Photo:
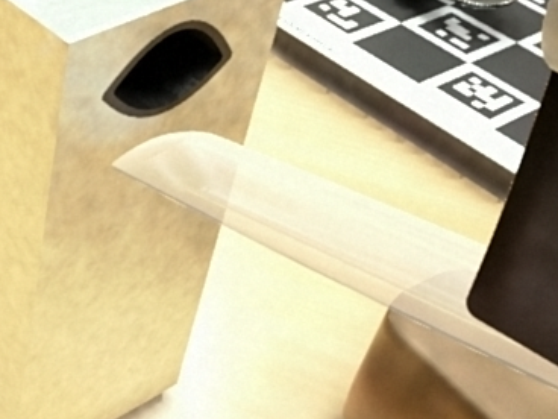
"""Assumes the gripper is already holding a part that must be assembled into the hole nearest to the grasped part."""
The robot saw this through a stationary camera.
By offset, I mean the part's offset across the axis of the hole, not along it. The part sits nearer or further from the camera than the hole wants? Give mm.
Further, 1.8 mm.
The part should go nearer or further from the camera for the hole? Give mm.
Nearer, 1.8 mm.
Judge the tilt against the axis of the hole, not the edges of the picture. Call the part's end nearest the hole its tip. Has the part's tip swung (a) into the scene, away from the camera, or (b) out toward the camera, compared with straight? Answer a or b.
a
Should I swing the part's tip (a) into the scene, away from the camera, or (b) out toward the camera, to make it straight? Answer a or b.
b
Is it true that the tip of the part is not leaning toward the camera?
Yes
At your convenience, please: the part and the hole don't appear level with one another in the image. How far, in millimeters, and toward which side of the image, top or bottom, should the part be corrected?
Toward the top, 8.5 mm
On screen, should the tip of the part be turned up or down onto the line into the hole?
up
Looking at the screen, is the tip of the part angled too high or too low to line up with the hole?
Too low
